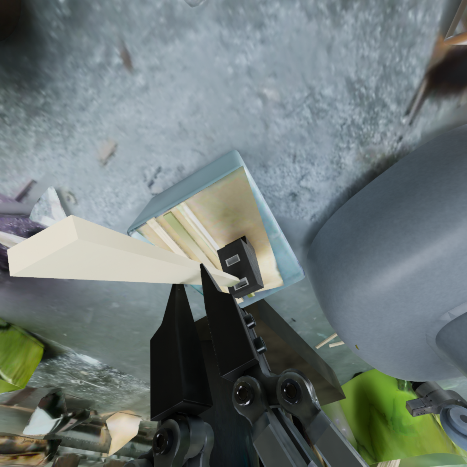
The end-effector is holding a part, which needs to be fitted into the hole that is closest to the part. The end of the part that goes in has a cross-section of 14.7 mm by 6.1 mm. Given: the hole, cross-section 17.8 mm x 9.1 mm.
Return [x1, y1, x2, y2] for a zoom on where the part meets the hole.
[170, 220, 270, 320]
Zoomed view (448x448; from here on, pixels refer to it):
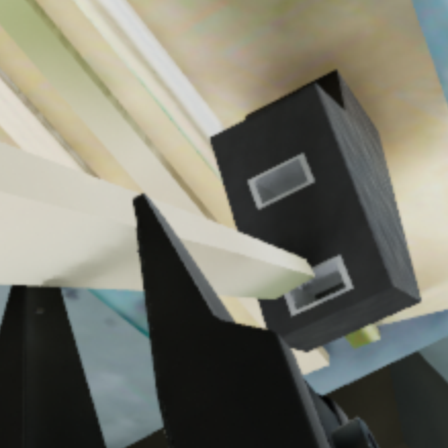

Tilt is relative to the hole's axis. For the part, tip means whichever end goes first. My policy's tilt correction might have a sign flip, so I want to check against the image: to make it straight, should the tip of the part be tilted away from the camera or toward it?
The tip should be tilted toward the camera.
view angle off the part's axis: 9°
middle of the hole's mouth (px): (315, 285)
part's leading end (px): (290, 279)
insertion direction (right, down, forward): [0.41, 0.39, 0.83]
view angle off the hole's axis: 24°
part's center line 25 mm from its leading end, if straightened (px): (255, 264)

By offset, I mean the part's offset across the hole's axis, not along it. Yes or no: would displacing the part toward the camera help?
Yes

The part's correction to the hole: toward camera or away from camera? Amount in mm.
Toward camera, 6.5 mm.

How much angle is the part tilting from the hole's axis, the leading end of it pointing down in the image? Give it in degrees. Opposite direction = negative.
-2

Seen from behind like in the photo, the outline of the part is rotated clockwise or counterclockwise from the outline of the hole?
counterclockwise

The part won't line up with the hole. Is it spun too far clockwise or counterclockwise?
It's spun 7° too far counterclockwise.
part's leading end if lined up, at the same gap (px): (310, 282)
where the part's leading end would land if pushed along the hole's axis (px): (296, 282)
